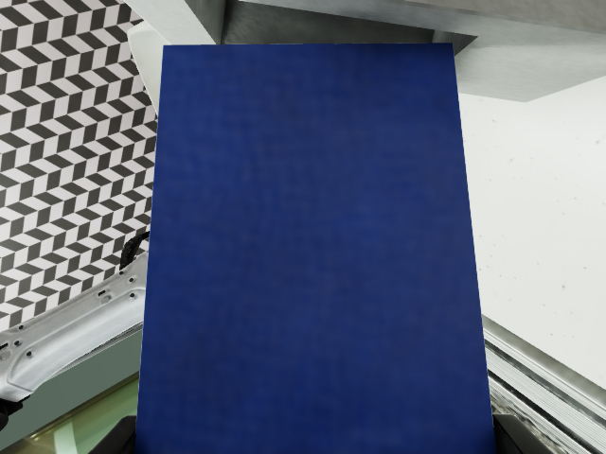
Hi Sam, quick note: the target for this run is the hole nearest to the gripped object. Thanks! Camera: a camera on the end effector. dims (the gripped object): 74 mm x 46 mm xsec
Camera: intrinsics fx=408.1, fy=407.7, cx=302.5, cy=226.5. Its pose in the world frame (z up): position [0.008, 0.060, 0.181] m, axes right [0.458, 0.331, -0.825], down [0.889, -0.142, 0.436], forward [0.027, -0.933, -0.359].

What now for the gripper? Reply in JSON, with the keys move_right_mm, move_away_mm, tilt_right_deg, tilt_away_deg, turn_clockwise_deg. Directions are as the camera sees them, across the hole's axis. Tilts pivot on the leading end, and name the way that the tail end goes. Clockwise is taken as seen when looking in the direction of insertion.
{"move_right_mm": 3.3, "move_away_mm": 0.1, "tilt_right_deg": -9, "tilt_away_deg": 20, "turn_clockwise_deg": 0}
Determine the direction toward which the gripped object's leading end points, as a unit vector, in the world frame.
[-0.87, -0.07, -0.49]
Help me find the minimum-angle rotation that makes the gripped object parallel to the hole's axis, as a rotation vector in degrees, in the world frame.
[11, -2, -19]
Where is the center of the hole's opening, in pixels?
x=324, y=44
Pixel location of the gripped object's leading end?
x=307, y=91
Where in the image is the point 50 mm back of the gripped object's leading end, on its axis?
x=309, y=251
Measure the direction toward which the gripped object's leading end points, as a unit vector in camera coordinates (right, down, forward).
[-0.01, -0.98, 0.22]
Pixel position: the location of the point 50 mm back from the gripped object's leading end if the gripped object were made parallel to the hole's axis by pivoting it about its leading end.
x=284, y=249
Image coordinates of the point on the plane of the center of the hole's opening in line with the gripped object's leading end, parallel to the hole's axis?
x=314, y=42
